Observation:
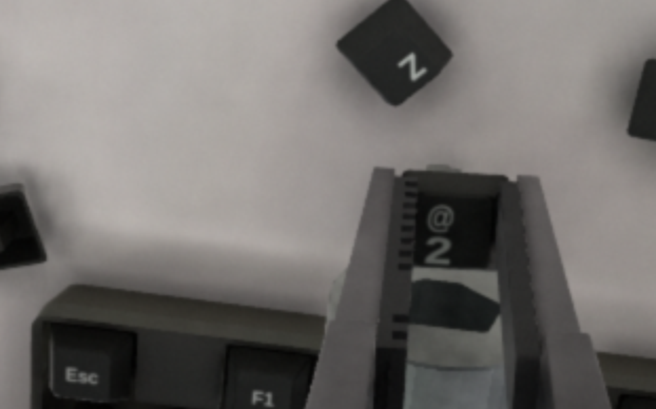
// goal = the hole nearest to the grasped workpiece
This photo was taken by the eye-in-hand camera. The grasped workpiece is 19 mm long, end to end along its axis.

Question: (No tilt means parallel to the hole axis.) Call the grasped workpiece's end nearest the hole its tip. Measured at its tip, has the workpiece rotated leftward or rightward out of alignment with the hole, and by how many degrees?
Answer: Rightward, 4.4°
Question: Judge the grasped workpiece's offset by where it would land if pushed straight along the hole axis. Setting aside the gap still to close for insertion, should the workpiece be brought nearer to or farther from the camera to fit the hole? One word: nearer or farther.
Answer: farther
